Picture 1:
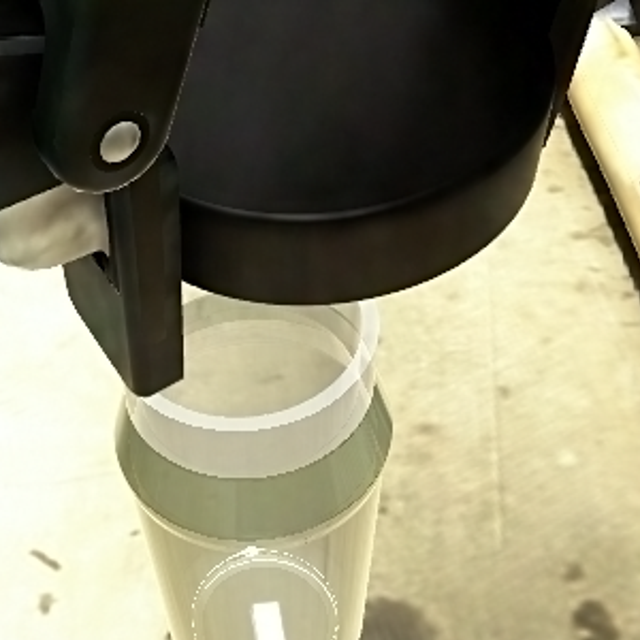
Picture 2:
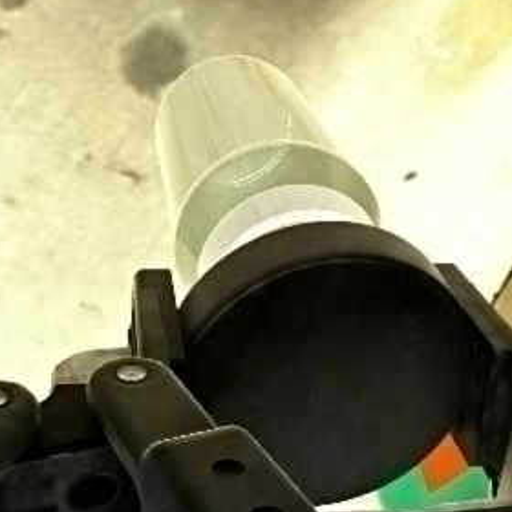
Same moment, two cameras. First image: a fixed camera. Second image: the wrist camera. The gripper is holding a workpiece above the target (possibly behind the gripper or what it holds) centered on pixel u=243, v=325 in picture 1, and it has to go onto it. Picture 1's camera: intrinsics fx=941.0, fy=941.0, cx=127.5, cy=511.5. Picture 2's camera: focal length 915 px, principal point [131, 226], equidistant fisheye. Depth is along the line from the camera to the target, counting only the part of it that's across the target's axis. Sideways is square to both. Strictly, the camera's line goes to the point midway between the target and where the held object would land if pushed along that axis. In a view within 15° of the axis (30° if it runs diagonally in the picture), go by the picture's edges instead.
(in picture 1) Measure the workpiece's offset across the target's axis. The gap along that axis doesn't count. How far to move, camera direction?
4.4 mm away from the camera.
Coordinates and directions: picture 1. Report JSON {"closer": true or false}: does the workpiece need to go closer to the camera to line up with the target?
{"closer": false}
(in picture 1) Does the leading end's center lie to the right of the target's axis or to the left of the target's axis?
Right
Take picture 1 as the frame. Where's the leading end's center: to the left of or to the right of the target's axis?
Right
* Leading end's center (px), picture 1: [313, 155]
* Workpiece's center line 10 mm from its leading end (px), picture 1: [314, 78]
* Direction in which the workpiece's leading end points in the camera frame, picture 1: [0.16, 0.54, 0.83]
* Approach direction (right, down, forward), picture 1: [0.15, 0.53, 0.83]
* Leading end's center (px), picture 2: [312, 354]
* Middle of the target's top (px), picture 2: [302, 299]
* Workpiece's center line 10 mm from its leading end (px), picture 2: [326, 390]
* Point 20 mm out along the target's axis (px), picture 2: [325, 354]
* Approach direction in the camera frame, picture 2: [-0.05, -0.44, 0.90]
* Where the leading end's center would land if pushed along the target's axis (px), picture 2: [276, 260]
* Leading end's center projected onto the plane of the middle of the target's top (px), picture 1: [310, 343]
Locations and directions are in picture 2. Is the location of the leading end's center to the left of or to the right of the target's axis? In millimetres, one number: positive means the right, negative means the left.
-2.0
